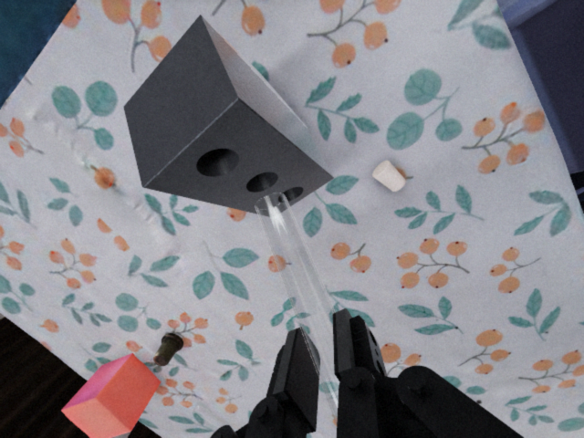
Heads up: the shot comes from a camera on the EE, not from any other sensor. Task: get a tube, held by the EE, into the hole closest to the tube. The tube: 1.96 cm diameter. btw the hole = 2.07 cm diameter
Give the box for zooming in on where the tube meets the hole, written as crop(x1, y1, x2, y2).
crop(200, 140, 400, 340)
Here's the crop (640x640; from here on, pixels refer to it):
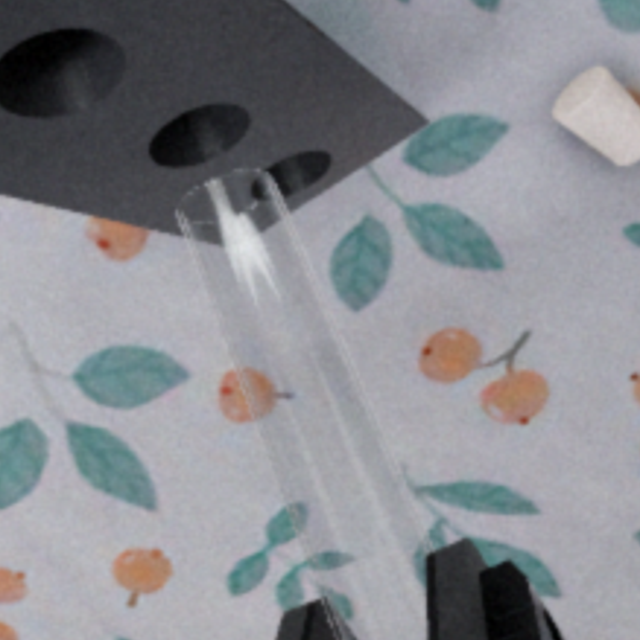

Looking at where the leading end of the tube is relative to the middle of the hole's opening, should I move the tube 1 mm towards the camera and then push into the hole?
Yes. It's already straight, so go ahead.
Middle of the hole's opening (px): [200, 137]
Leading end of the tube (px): [225, 197]
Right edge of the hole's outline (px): [249, 116]
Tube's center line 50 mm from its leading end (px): [326, 446]
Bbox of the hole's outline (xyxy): [149, 103, 250, 167]
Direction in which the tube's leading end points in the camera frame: [-0.37, -0.87, 0.33]
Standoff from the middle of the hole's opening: 13 mm
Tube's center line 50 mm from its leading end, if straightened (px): [332, 444]
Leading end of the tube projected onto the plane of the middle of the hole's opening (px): [200, 140]
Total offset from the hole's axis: 1 mm
